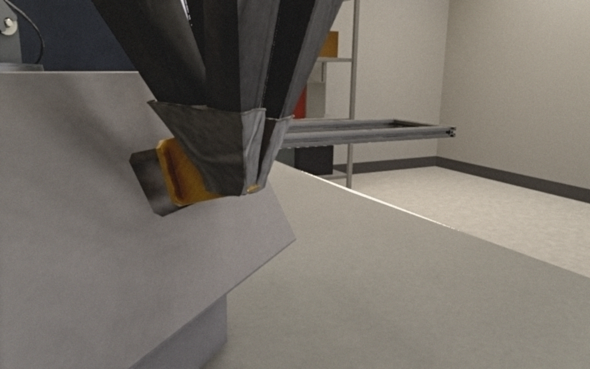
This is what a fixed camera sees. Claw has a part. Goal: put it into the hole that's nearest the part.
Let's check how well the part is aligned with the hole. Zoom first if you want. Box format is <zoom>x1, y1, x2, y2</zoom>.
<zoom>100, 90, 270, 260</zoom>
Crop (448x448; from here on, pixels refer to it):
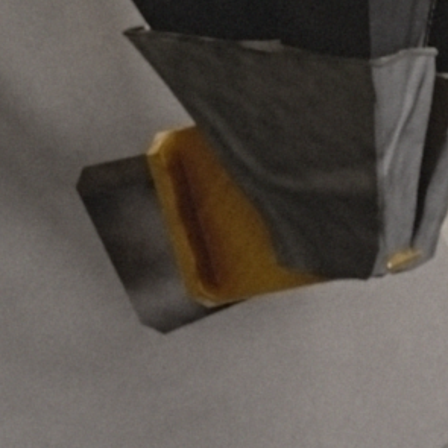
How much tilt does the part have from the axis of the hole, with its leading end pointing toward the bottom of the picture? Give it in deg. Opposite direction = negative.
-11.7
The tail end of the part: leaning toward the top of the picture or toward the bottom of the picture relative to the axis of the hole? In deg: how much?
down, 11.7 deg
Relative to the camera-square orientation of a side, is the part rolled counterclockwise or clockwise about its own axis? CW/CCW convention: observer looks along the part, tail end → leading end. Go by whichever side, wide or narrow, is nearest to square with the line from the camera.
counterclockwise
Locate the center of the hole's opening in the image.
(211, 223)
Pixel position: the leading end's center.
(265, 195)
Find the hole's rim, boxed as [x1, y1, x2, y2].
[66, 128, 327, 341]
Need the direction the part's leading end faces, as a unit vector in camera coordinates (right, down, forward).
[-0.87, 0.17, 0.47]
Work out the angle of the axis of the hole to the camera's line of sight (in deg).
52.3 deg
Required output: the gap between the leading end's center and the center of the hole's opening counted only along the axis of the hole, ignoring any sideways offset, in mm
8.1 mm
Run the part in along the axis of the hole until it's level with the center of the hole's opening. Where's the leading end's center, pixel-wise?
(212, 224)
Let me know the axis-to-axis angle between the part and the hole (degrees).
12.3 deg
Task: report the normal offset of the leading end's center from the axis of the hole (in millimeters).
0.2 mm
